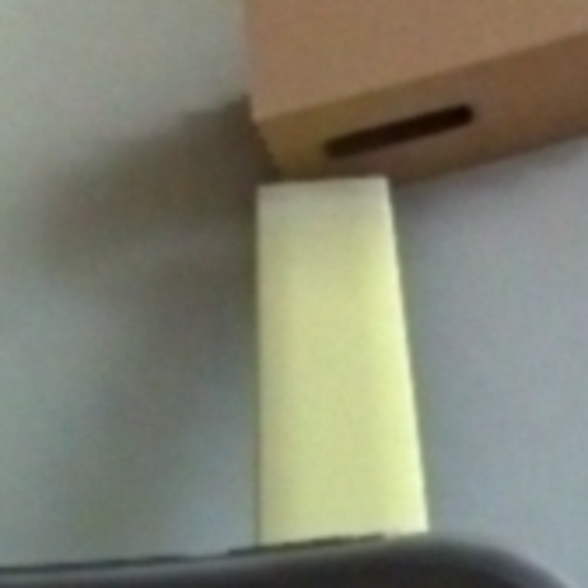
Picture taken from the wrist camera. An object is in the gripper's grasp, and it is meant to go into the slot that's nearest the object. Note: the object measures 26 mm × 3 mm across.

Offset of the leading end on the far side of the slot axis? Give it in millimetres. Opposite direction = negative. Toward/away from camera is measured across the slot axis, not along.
+8.5
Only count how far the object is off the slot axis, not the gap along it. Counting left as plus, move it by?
-16.8 mm
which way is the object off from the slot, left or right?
left
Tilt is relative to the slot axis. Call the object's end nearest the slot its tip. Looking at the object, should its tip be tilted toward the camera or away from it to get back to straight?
toward
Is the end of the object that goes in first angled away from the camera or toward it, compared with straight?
away
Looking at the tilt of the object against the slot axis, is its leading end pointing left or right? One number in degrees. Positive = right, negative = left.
+2
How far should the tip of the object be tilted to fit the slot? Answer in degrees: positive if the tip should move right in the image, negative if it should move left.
-2°
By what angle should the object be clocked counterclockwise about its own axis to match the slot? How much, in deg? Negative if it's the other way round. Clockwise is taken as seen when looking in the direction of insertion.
+13
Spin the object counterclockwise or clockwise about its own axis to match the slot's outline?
counterclockwise
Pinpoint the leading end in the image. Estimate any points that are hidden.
(320, 186)
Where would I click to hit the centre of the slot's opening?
(398, 132)
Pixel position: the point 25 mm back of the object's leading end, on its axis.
(326, 276)
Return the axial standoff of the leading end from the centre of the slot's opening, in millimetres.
3.9
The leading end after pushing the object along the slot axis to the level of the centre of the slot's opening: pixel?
(318, 171)
